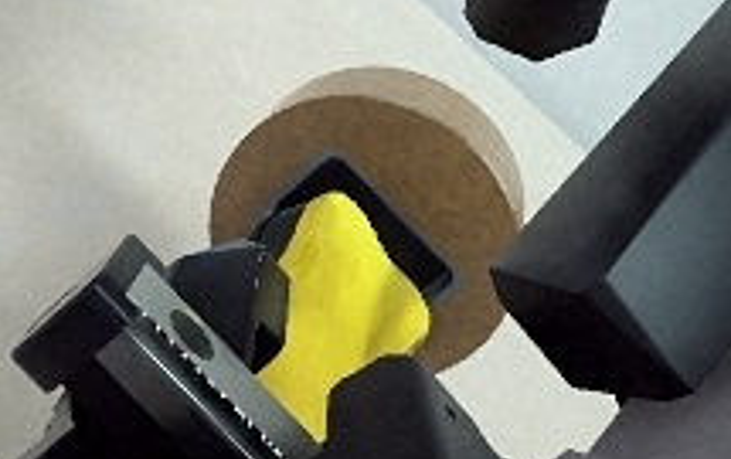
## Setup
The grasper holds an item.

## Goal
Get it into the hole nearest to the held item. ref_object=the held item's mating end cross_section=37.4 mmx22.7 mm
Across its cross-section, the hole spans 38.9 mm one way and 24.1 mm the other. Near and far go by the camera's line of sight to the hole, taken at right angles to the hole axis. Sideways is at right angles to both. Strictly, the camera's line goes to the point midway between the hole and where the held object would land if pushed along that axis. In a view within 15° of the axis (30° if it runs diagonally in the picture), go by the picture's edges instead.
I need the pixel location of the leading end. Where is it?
x=352, y=260
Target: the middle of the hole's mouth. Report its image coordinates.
x=357, y=248
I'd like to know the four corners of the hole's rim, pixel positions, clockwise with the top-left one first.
x=258, y=219, x=332, y=150, x=460, y=279, x=380, y=340
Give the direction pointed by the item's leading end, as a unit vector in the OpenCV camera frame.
[0.47, -0.54, 0.70]
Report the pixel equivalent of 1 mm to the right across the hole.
4.6
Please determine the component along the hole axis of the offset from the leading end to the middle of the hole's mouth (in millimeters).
6.1
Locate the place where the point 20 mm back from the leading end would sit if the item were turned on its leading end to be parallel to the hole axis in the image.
x=332, y=304
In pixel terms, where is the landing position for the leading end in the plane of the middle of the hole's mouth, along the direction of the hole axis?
x=358, y=248
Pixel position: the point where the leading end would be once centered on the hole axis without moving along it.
x=352, y=260
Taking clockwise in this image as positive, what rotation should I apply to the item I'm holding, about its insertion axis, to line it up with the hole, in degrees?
-13°
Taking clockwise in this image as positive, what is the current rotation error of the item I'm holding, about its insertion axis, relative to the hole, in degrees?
+13°
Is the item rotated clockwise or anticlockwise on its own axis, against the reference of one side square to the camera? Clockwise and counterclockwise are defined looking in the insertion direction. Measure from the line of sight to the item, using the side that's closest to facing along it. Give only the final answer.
Clockwise
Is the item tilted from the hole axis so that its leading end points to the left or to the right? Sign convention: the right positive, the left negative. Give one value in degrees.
+7
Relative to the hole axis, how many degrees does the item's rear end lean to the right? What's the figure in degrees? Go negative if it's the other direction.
-7
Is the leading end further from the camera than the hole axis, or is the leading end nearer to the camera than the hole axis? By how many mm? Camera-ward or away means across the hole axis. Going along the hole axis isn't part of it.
0.1 mm nearer
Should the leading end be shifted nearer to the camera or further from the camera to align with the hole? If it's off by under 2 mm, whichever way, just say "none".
none
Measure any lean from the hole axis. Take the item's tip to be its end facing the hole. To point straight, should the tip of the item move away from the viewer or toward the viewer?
away
